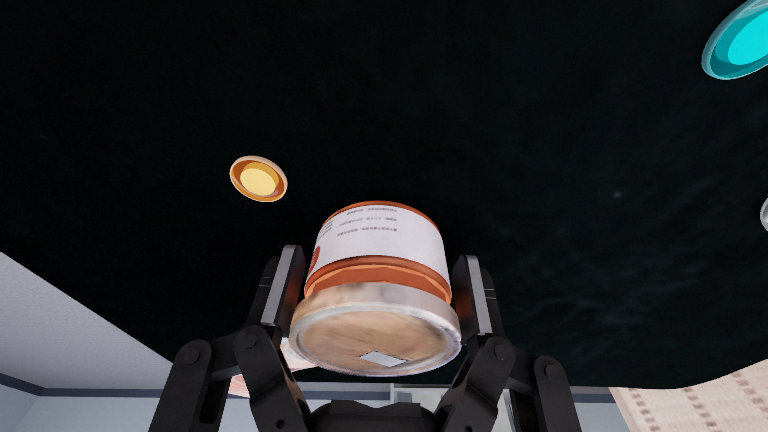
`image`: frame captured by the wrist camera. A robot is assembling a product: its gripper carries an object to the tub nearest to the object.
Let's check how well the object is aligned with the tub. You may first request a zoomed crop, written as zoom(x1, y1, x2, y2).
zoom(250, 170, 500, 420)
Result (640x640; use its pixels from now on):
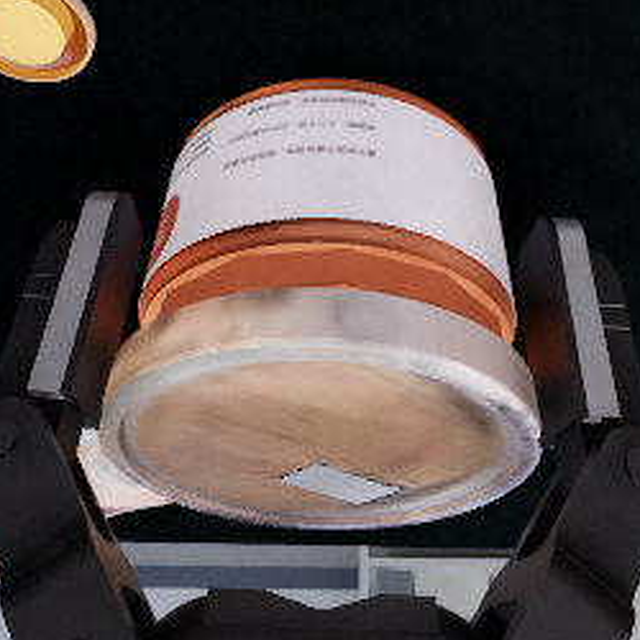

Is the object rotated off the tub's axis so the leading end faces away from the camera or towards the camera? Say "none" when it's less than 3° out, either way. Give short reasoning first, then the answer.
Leading end at (321, 404)
10 mm back along its center line: (319, 454)
If it were straight, that would be at (319, 454)
The difference has a component of 0.2 px towards the camera
At about 2.03 px/mm, that's 0.2 / 2.03 = 0.1 mm
Its rear end leans asin(0.1 / 10) = 1° that way, so its leading end points away from the camera
Answer: none

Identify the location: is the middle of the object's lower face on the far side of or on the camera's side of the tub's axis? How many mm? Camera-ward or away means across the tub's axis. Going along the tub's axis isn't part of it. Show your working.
Leading end at (321, 404), tub at (325, 382)
Gap along the axis ≈ 6.9 mm
Pushed straight on, it lands at (323, 372)
Its miss has a component of 9.7 px towards the camera
Scale that way ≈ 2.2 px/mm
Offset = 9.7 / 2.2 = 4.4 mm
Answer: Camera's side, 4.4 mm

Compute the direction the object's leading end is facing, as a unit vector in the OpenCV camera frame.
[0.02, -0.69, 0.73]
